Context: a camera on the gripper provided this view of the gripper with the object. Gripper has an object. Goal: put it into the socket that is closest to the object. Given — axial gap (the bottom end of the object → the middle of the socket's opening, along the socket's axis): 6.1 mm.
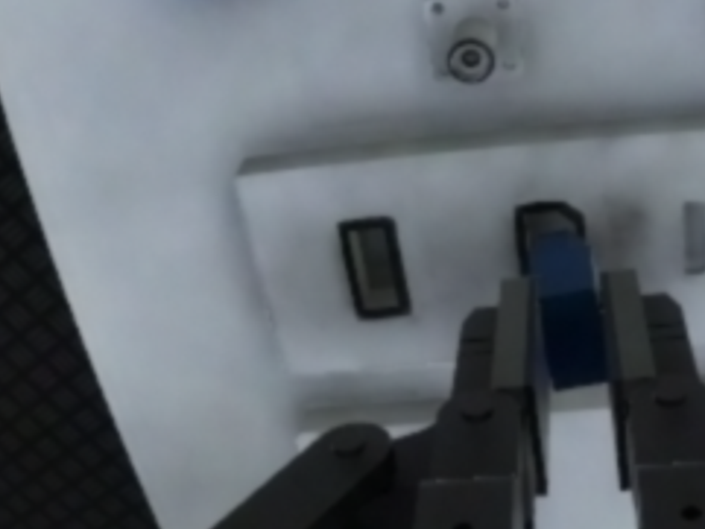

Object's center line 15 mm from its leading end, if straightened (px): [572, 309]
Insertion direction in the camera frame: [-0.04, -0.57, 0.82]
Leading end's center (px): [568, 268]
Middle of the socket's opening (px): [552, 252]
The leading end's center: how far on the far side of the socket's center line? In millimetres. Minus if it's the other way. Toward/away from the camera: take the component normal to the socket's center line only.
0
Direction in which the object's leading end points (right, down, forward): [-0.03, -0.58, 0.81]
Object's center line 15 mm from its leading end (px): [571, 310]
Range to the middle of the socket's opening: 21.2 cm
